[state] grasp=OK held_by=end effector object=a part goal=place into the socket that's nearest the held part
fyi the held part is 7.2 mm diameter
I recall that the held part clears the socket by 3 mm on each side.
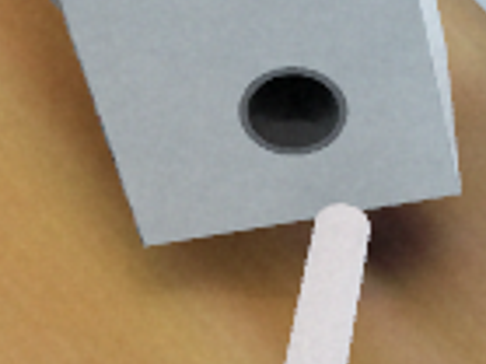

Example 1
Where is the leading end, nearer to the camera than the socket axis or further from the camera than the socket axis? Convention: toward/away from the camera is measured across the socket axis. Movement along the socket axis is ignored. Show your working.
Leading end at (342, 223), socket at (293, 112)
Gap along the axis ≈ 27.5 mm
Pushed straight in, it lands at (340, 102)
Its miss has a component of 9.6 px nearer to the camera
Scale that way ≈ 5.67 px/mm
Offset = 9.6 / 5.67 = 1.7 mm
So: Nearer

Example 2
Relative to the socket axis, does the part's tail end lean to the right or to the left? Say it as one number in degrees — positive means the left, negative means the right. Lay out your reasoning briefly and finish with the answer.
Leading end at (342, 223)
20 mm back along its center line: (323, 323)
If it were straight, that would be at (345, 326)
The difference has a component of 21.6 px to the left
At about 8.12 px/mm, that's 21.6 / 8.12 = 2.7 mm
Its tail end leans asin(2.7 / 20) = 8° that way, so its leading end points to the right
So: 8

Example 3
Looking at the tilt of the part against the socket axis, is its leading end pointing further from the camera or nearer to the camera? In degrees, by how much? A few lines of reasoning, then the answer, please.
If it were straight, the part would be seen about 39° from end-on
It's seen about 39° from end-on
Its tail end leans 39 - 39 = 0°
So: 0 deg
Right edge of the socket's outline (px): (339, 111)
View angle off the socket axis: 36 deg
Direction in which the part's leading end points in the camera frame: [0.11, -0.58, 0.81]
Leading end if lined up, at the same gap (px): (291, 234)
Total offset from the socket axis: 7.0 mm
